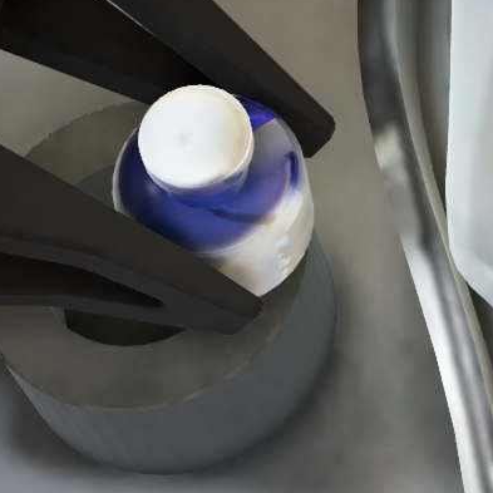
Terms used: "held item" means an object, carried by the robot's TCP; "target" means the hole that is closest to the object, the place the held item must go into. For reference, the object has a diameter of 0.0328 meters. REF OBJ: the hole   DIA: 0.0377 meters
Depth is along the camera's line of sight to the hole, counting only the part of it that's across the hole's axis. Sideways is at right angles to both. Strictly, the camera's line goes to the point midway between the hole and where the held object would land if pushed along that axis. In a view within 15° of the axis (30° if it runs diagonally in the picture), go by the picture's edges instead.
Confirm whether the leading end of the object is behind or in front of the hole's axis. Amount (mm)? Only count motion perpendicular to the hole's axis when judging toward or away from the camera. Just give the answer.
In front, 12.5 mm
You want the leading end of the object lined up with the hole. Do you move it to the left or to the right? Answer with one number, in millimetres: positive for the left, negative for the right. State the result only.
+15.4
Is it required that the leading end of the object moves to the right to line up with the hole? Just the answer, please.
No
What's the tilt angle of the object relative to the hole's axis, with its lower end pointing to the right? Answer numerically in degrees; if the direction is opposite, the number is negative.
-3
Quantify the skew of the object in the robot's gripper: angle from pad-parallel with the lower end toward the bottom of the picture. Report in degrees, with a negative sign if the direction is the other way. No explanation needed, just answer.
-1
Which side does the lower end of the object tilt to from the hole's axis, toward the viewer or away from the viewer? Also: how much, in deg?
Away, 4 degrees
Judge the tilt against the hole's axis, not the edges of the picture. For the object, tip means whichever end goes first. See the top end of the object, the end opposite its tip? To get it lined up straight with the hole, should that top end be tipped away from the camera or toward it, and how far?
Away from the camera, 4 degrees.
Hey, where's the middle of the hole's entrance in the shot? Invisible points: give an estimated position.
(137, 250)
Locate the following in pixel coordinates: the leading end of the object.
(220, 219)
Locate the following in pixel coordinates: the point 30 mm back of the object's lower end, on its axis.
(195, 146)
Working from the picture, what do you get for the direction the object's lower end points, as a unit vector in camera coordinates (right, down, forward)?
[0.12, 0.39, 0.91]
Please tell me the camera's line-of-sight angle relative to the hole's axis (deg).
29 degrees
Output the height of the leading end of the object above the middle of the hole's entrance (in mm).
19.6 mm
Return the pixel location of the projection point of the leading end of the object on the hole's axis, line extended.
(111, 203)
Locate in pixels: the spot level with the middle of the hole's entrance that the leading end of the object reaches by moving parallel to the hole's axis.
(242, 267)
